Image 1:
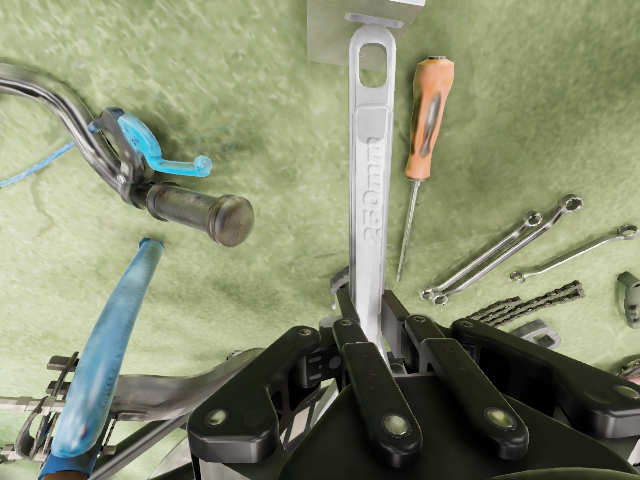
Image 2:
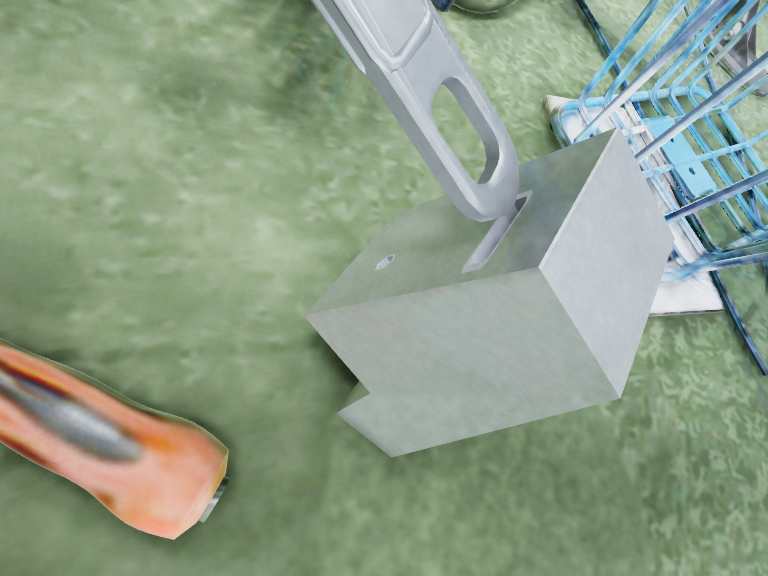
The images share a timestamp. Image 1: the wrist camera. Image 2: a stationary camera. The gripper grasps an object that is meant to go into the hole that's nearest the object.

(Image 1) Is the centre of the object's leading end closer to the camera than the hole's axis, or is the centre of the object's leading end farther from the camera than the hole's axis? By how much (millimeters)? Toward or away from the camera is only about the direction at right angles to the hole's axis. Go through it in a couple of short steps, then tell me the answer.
Image 1: leading end at (372, 24), hole at (373, 20)
Image 2: leading end at (507, 206), hole at (498, 229)
Let g be the gap along the axis, d the offset away from image 1's camera, and s the offset to the right in image 1
s ≈ -0.4 mm
In image 1 it looks 1.7 mm out along the axis: 0.9 g + 0.44 d = 1.7
In image 2 it looks 4.2 mm across the axis (right is positive): -0.86 d - 0.5 s = 4.2
Solving: g = 4.2 mm, d = -4.7 mm
Final answer: 4.7 mm closer
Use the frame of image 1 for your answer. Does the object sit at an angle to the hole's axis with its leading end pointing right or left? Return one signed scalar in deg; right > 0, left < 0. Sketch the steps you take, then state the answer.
Leading end at (372, 24)
50 mm back along its center line: (369, 127)
If it were straight, that would be at (357, 128)
The difference has a component of 11.7 px right
At about 1.85 px/mm, that's 11.7 / 1.85 = 6.3 mm
Its tail end leans asin(6.3 / 50) = 7° that way, so its leading end points left
Final answer: -7
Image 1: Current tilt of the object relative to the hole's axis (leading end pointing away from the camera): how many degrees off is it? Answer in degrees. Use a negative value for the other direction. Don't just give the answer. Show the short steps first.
If it were straight, the object would be seen about 64° from end-on
It's seen about 61° from end-on
Its tail end leans 64 - 61 = 3° closer to the camera, so its leading end points farther from the camera
Final answer: 3
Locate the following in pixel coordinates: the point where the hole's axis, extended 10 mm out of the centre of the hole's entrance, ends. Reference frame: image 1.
(370, 42)
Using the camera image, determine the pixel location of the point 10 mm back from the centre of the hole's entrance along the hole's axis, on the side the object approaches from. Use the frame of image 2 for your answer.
(476, 194)
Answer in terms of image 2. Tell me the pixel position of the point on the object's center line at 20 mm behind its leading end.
(461, 133)
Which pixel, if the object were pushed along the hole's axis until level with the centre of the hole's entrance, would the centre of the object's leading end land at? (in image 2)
(516, 221)
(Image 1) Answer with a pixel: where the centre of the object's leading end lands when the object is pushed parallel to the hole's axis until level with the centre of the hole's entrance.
(373, 15)
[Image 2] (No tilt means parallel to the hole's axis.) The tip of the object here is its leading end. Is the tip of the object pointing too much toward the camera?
No
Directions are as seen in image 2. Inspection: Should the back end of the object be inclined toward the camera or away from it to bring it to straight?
The back end should be inclined 8° away from the camera.
